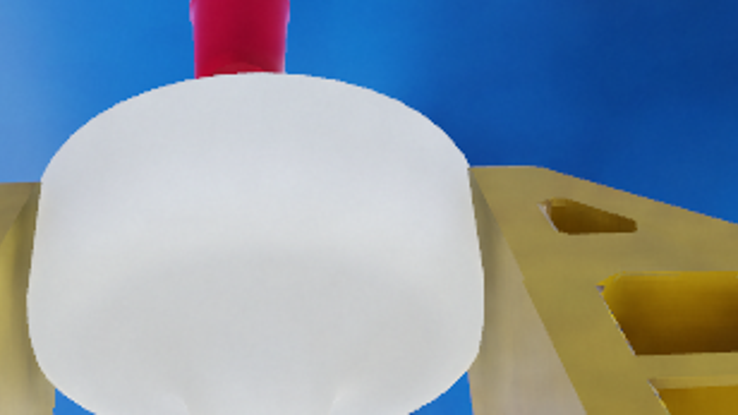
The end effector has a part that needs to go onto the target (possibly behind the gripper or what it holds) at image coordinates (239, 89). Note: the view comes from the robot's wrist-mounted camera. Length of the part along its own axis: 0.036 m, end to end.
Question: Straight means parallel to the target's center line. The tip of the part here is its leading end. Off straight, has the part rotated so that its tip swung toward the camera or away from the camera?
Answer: Toward the camera
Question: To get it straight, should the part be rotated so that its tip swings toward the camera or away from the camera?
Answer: Away from the camera
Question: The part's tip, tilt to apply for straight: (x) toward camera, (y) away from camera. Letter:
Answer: y
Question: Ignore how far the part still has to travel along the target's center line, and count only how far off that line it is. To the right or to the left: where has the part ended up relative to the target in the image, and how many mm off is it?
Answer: To the right, 1.6 mm
